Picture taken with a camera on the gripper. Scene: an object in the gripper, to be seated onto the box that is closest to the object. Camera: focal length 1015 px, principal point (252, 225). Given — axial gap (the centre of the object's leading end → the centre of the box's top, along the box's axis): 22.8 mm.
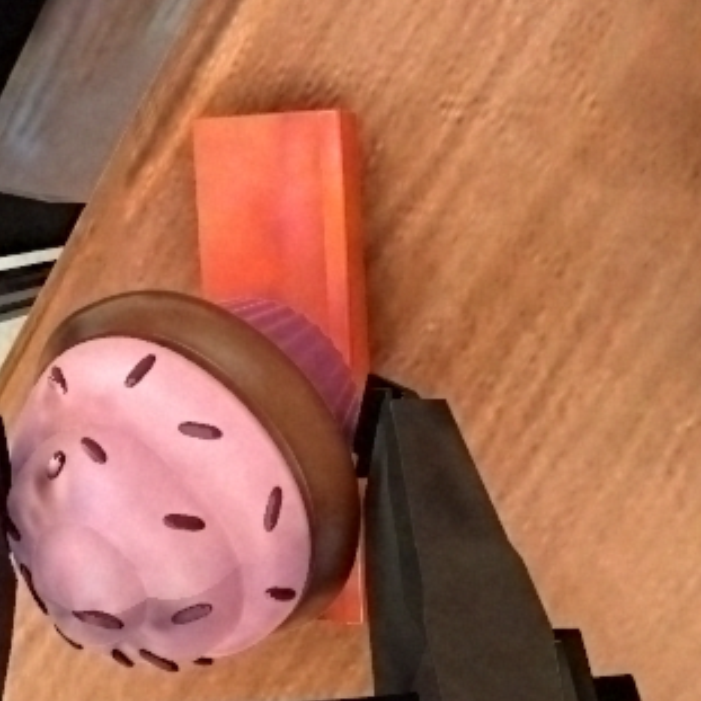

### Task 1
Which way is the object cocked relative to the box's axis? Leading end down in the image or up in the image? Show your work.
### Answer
Leading end at (273, 385)
50 mm back along its center line: (68, 577)
If it were straight, that would be at (144, 482)
The difference has a component of 115.5 px down in the image
At about 8.66 px/mm, that's 115.5 / 8.66 = 13.3 mm
Its back end leans asin(13.3 / 50) = 15° that way, so its leading end points up in the image
Answer: Up

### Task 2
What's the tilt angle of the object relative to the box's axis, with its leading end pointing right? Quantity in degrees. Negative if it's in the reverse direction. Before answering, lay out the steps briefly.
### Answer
Leading end at (273, 385)
50 mm back along its center line: (68, 577)
If it were straight, that would be at (144, 482)
The difference has a component of 89.8 px left
At about 8.12 px/mm, that's 89.8 / 8.12 = 11.1 mm
Its back end leans asin(11.1 / 50) = 13° that way, so its leading end points right
Answer: 13

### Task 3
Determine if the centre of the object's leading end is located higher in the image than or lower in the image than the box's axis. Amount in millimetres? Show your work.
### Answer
Leading end at (273, 385), box at (277, 369)
Gap along the axis ≈ 22.8 mm
Pushed straight on, it lands at (309, 358)
Its miss has a component of 13.6 px up in the image
Scale that way ≈ 5.54 px/mm
Offset = 13.6 / 5.54 = 2.5 mm
Answer: 2.5 mm higher

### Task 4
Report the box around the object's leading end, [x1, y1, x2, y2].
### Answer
[190, 293, 364, 473]

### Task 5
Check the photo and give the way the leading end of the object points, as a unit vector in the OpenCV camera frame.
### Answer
[0.49, -0.32, 0.81]

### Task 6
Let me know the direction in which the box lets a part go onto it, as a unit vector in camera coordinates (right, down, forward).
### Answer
[0.30, -0.06, 0.95]

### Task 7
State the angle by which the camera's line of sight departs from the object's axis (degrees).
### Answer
41

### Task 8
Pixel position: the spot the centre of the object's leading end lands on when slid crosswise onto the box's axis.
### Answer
(237, 398)
